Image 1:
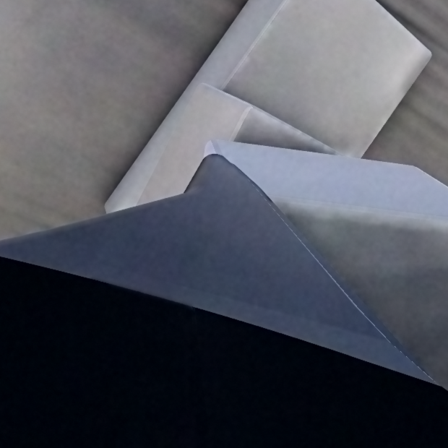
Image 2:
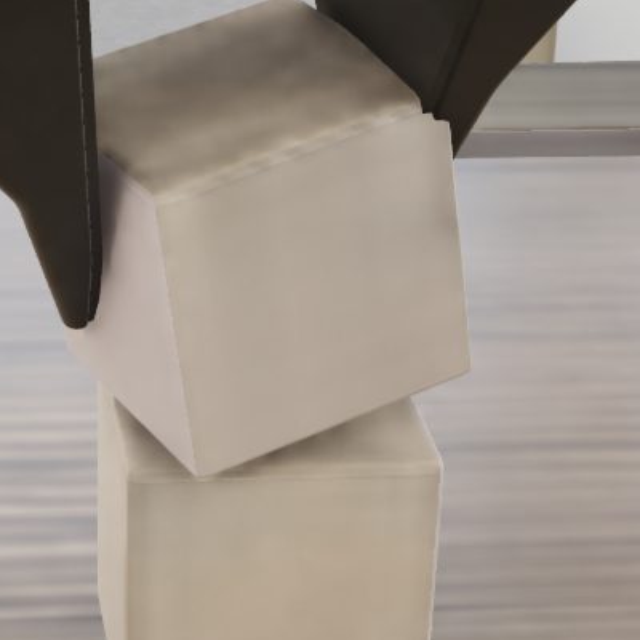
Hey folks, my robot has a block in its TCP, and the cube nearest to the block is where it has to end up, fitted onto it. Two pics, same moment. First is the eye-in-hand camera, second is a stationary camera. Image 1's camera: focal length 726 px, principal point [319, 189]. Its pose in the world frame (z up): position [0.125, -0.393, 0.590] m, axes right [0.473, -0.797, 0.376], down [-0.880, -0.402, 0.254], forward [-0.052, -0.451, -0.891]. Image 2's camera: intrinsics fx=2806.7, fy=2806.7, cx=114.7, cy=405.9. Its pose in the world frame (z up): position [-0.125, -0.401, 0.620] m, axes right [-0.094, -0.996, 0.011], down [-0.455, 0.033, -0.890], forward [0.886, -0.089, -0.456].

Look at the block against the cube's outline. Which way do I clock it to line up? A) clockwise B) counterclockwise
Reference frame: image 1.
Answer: A

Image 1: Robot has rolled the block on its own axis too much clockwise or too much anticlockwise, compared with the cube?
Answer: anticlockwise

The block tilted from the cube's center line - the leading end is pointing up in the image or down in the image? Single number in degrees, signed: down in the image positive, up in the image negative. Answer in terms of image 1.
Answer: 2

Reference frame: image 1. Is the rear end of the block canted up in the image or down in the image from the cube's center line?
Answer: Up

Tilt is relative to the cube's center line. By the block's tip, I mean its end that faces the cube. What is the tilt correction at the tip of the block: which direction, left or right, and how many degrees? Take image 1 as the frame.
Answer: Left, 10°

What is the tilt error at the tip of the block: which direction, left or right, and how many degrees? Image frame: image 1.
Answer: Right, 10°
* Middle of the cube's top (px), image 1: [290, 245]
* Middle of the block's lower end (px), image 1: [297, 257]
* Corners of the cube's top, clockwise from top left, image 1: [251, 104], [418, 194], [323, 367], [147, 302]
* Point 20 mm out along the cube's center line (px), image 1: [349, 301]
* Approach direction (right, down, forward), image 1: [-0.38, -0.25, 0.89]
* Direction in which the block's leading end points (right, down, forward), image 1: [-0.21, -0.24, 0.95]
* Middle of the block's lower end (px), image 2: [265, 360]
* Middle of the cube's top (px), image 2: [264, 394]
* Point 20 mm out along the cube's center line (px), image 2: [272, 200]
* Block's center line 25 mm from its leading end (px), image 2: [233, 122]
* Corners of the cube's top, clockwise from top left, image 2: [96, 332], [388, 323], [447, 462], [125, 473]
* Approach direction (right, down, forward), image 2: [-0.01, 0.89, 0.46]
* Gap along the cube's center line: 3.9 mm
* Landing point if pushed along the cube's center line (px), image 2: [264, 396]
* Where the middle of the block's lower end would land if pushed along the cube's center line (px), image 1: [288, 248]
